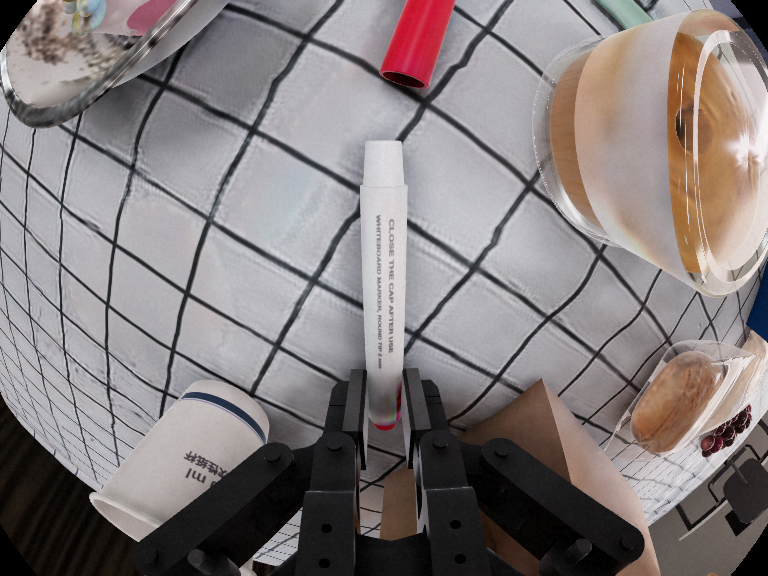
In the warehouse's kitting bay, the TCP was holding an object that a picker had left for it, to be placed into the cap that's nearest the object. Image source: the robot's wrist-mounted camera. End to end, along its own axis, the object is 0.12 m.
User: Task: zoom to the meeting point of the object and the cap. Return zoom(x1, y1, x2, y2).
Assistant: zoom(190, 30, 470, 310)
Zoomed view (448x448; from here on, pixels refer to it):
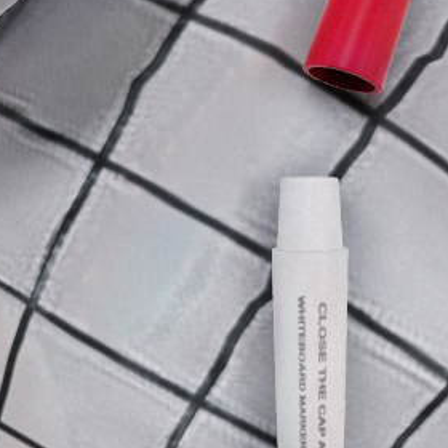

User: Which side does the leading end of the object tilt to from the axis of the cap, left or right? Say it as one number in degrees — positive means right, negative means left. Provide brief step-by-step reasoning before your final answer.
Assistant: Leading end at (309, 177)
50 mm back along its center line: (310, 414)
If it were straight, that would be at (243, 405)
The difference has a component of 66.6 px right
At about 4.57 px/mm, that's 66.6 / 4.57 = 14.6 mm
Its rear end leans asin(14.6 / 50) = 17° that way, so its leading end points left
Answer: -17

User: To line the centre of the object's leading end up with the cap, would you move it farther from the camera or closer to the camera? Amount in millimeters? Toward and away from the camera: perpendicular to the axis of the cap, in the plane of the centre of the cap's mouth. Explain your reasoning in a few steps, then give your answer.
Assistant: Leading end at (309, 177), cap at (341, 79)
Gap along the axis ≈ 21.1 mm
Pushed straight in, it lands at (341, 79)
Its miss has a component of 0.4 px closer to the camera
Scale that way ≈ 1.22 px/mm
Offset = 0.4 / 1.22 = 0.3 mm
Answer: Farther, 0.3 mm
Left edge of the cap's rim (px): (308, 70)
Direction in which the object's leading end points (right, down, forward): [0.00, -0.91, -0.41]
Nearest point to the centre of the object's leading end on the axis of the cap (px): (310, 177)
